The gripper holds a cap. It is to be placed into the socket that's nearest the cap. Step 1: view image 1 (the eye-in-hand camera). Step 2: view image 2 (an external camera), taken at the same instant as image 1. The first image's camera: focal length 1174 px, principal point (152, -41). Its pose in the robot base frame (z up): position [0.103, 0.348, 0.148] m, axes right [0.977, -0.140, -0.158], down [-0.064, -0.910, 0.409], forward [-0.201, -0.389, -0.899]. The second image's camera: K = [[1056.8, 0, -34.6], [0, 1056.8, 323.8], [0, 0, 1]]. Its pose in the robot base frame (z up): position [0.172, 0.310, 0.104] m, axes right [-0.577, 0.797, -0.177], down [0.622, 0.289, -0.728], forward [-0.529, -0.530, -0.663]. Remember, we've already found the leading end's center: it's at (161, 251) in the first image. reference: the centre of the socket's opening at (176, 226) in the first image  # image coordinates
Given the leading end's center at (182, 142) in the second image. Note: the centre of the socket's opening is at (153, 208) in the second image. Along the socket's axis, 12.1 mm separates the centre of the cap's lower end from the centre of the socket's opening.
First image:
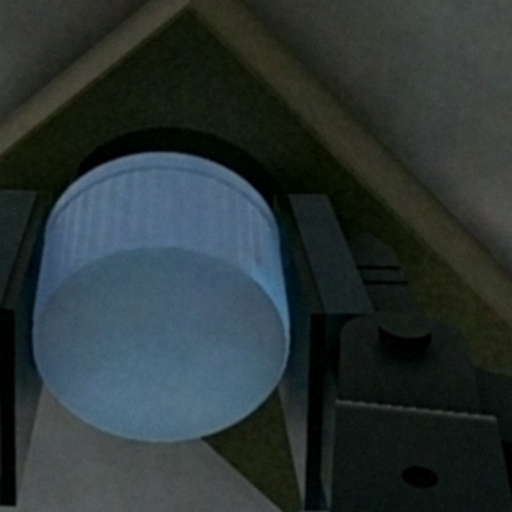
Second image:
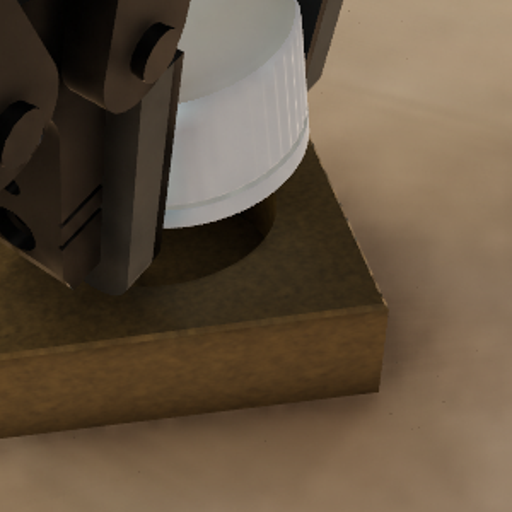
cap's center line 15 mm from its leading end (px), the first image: (160, 332)
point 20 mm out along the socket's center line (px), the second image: (143, 79)
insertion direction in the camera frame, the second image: [0.18, 0.73, 0.66]
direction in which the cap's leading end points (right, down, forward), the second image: [0.27, 0.64, 0.72]
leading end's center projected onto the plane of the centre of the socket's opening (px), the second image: (186, 218)
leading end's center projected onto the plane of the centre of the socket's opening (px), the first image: (174, 195)

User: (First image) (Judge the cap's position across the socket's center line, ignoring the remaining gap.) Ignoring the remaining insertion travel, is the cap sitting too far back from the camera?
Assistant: No.

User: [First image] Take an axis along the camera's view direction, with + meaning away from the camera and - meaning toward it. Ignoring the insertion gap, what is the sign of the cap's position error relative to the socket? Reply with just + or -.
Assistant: -

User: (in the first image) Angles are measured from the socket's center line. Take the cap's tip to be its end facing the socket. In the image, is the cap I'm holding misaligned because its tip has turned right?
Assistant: No

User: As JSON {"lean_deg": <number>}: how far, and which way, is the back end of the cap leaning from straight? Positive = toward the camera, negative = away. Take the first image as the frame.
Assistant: {"lean_deg": 1.6}

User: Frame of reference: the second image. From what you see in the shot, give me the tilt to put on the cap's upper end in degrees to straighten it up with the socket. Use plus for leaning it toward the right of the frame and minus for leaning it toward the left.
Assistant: 5.0°

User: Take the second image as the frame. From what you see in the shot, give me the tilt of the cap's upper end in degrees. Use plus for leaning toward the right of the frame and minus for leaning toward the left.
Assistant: -5.0°
